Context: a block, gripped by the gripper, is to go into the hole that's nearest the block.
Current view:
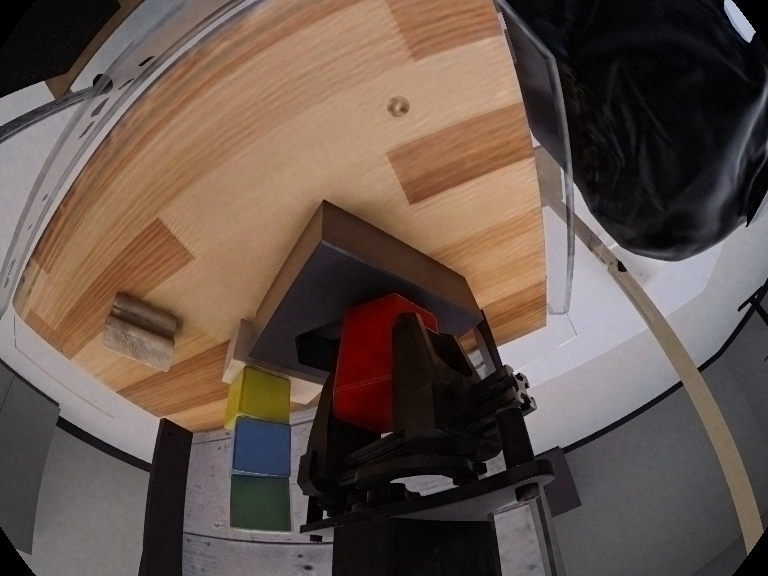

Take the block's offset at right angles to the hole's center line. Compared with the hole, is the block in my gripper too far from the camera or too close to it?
It's too close to the camera.

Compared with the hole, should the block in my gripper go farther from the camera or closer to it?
It should go farther from the camera.

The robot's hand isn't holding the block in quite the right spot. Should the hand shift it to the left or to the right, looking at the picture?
It should shift it to the left.

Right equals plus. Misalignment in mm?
25 mm

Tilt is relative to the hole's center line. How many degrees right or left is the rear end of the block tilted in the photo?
8° left.

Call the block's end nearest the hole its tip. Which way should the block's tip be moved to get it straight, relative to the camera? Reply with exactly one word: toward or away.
toward

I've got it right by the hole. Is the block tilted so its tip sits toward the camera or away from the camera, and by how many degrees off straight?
Tip away from the camera, 5°
